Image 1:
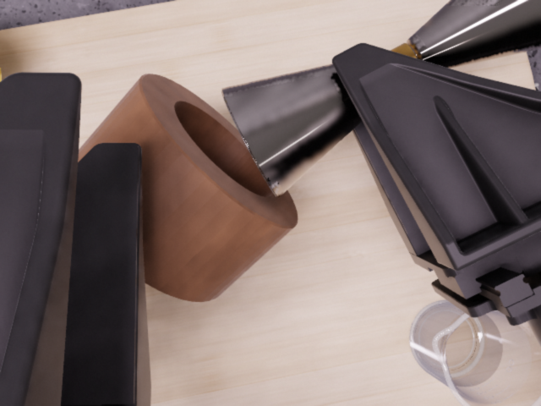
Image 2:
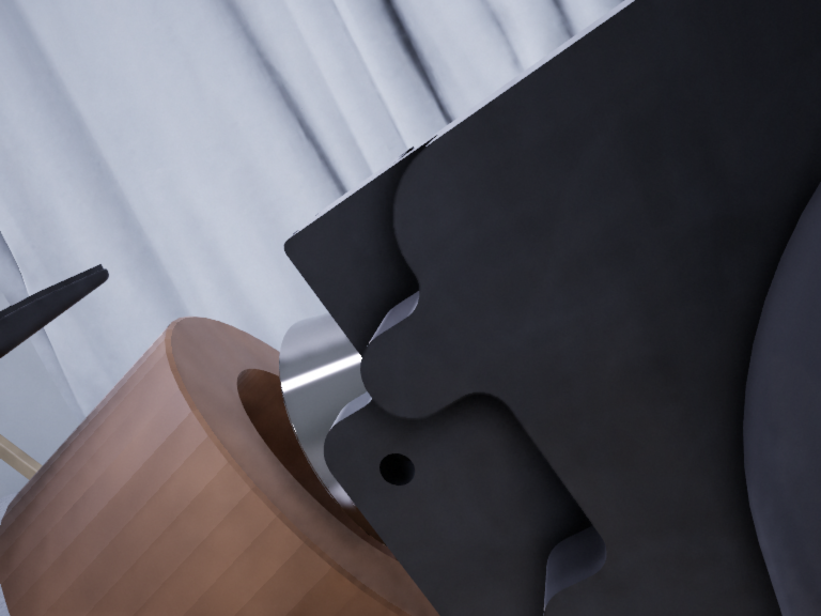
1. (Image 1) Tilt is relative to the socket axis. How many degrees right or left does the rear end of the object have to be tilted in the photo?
18° left.

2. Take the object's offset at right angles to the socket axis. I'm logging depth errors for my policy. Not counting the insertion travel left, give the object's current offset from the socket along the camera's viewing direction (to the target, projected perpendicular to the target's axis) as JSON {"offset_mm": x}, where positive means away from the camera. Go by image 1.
{"offset_mm": -3.5}

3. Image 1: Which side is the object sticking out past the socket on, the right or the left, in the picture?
right

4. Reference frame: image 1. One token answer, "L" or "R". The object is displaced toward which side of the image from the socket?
R

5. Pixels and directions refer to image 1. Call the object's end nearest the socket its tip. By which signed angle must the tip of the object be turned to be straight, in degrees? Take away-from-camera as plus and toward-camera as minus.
+8°

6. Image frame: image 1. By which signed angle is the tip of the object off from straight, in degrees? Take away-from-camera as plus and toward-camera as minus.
-8°

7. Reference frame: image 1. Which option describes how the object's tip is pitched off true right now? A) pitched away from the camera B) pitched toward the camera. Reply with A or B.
B
